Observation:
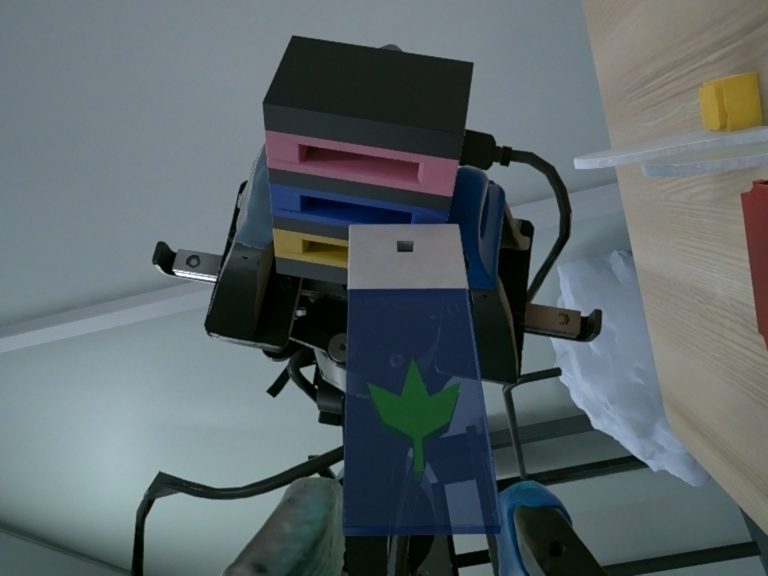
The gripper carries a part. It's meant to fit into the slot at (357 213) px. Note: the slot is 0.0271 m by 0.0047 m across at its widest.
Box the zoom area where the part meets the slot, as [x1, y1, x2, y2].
[160, 106, 630, 576]
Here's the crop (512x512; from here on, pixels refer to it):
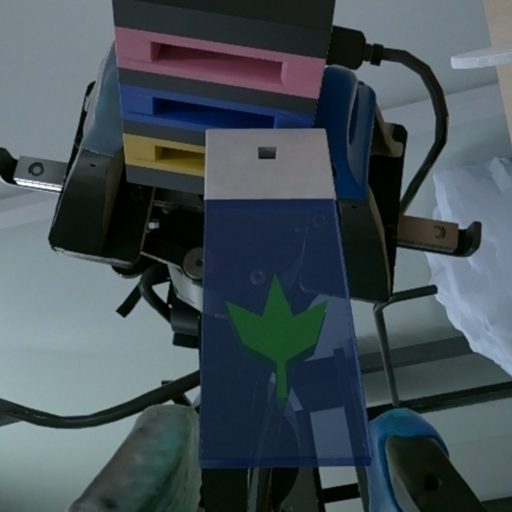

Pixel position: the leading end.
(265, 133)

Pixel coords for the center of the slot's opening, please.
(215, 116)

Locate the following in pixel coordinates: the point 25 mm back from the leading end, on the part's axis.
(270, 215)

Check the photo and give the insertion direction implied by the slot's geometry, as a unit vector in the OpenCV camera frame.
[0.16, -0.77, 0.62]

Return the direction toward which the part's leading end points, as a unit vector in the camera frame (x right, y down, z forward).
[-0.02, -0.70, 0.71]

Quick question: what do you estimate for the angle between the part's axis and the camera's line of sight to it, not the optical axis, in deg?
40

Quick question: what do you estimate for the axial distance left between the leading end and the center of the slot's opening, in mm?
4

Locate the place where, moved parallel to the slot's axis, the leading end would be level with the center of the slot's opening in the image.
(268, 120)

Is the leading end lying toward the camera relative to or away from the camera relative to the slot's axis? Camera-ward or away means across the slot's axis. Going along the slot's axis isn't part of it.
toward

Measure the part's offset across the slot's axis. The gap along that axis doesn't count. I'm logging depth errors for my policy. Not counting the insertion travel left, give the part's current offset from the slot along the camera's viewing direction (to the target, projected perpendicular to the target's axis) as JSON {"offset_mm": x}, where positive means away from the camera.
{"offset_mm": -3}

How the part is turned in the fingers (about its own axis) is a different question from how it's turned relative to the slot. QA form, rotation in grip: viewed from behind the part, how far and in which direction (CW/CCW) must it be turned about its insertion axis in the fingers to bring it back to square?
2° CCW

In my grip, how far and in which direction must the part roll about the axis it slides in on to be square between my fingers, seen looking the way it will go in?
2° counterclockwise

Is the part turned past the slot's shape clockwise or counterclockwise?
counterclockwise

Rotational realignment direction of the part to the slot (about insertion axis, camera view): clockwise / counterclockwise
clockwise

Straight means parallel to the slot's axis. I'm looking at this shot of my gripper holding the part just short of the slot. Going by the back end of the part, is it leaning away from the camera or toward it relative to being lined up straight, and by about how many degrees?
Toward the camera, 8°

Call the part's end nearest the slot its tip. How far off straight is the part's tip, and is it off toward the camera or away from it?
8°, away from the camera
